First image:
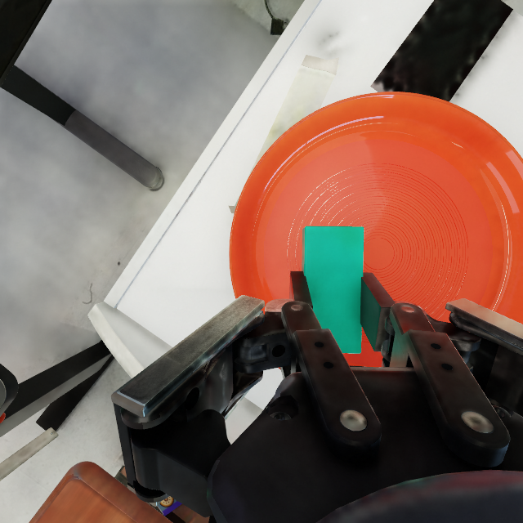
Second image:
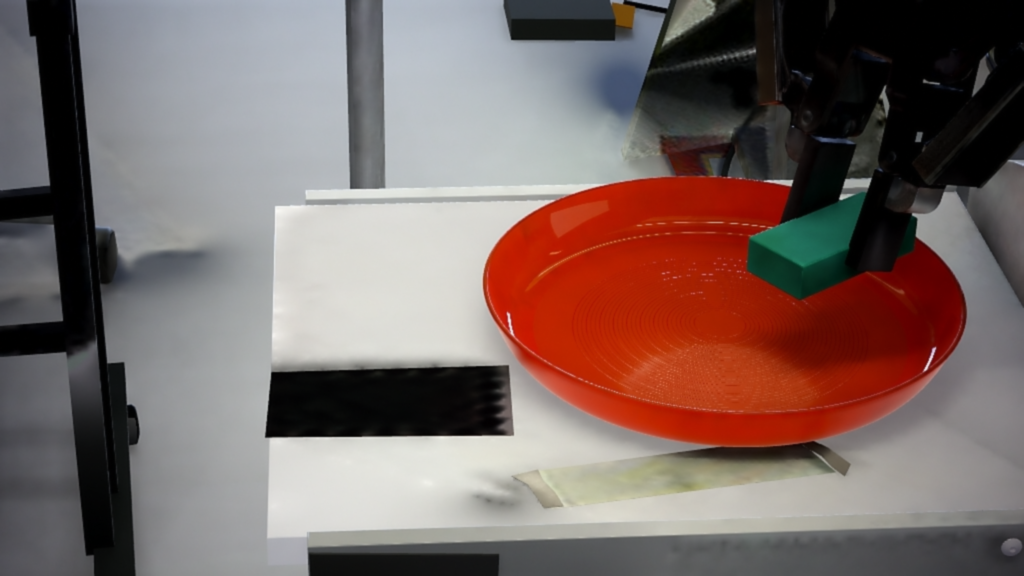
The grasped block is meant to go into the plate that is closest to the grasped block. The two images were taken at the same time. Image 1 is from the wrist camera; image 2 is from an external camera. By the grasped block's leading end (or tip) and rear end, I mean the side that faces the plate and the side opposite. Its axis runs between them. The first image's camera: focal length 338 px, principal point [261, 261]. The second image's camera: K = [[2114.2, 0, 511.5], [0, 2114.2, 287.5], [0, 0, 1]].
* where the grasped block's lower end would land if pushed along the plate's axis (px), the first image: [321, 283]
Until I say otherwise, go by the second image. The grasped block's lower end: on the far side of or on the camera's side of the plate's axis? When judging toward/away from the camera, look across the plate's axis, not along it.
camera's side
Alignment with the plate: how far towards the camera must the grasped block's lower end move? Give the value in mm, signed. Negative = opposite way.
-12.3
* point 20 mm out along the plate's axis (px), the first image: [399, 254]
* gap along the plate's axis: 21.7 mm
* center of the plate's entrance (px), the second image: [724, 287]
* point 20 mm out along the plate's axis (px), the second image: [727, 241]
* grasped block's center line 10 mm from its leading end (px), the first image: [331, 289]
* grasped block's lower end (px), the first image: [328, 287]
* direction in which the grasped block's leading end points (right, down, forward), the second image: [-0.01, 0.87, 0.50]
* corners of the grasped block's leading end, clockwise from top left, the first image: [302, 228], [356, 228], [354, 346], [300, 344]
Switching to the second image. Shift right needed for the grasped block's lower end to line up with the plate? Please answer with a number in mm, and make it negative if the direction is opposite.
-38.7
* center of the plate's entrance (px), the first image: [386, 254]
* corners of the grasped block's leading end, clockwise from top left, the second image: [745, 271], [859, 223], [914, 251], [799, 301]
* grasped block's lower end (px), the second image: [830, 261]
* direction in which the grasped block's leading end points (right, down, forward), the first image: [0.03, -0.02, 1.00]
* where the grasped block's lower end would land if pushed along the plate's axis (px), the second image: [825, 312]
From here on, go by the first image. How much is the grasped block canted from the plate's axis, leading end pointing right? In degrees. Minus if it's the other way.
0
